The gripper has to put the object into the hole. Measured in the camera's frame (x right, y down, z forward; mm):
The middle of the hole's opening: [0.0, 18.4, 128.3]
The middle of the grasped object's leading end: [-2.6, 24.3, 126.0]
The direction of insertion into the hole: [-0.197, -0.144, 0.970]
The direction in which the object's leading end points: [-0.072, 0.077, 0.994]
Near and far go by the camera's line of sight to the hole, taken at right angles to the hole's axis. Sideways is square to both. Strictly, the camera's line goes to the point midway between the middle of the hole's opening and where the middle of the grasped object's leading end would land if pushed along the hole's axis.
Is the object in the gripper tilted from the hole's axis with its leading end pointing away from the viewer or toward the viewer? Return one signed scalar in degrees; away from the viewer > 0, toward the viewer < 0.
+15

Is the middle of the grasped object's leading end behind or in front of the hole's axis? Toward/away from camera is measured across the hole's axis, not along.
behind

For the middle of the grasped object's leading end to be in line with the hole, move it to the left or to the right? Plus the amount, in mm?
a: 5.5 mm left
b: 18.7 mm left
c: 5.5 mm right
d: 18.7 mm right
c
